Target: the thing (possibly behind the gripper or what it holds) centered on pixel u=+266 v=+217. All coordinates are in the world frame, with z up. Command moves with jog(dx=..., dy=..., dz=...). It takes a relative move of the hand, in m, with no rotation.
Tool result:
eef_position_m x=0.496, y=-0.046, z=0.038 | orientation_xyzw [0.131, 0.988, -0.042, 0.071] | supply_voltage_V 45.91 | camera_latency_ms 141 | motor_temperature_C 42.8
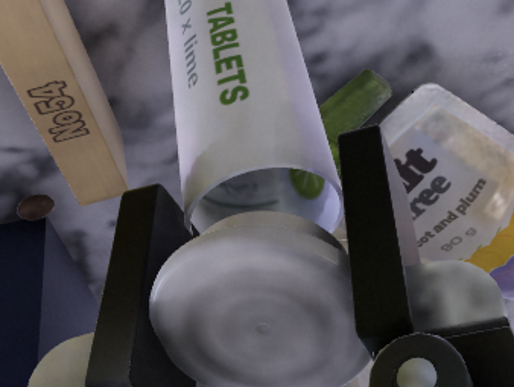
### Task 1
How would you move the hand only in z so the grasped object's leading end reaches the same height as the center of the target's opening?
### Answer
jog(dx=0.000, dy=0.000, dz=-0.016)

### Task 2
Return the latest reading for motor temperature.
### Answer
42.8 C
